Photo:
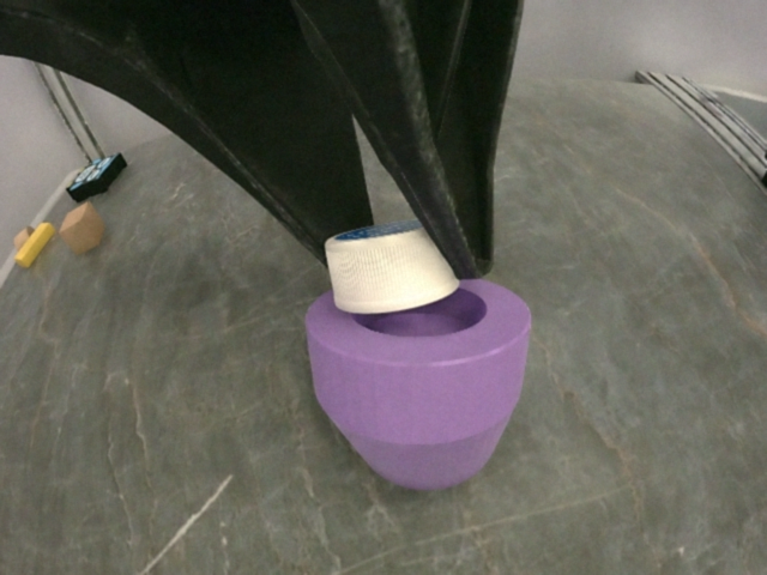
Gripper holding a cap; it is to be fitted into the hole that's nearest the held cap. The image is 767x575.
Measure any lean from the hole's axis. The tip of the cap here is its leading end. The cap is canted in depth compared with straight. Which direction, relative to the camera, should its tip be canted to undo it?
Away from the camera
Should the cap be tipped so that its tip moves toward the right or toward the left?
Its tip should move toward the left.
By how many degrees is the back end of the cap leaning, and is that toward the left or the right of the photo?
8°, toward the left.
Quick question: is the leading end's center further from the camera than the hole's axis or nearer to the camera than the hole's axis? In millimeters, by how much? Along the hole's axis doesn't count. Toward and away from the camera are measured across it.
3 mm further
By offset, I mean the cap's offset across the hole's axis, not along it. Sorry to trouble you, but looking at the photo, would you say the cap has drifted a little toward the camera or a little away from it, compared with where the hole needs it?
away
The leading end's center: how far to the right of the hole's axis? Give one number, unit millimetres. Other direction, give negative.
-5
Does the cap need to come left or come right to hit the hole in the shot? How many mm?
Right, 5 mm
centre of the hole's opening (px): [418, 305]
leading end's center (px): [397, 291]
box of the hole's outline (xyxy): [349, 282, 487, 337]
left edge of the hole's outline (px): [349, 306]
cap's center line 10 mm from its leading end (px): [390, 251]
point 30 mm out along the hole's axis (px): [415, 178]
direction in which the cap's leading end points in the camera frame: [0.17, 0.95, 0.25]
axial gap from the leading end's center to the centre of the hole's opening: 3 mm
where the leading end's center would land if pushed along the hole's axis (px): [397, 300]
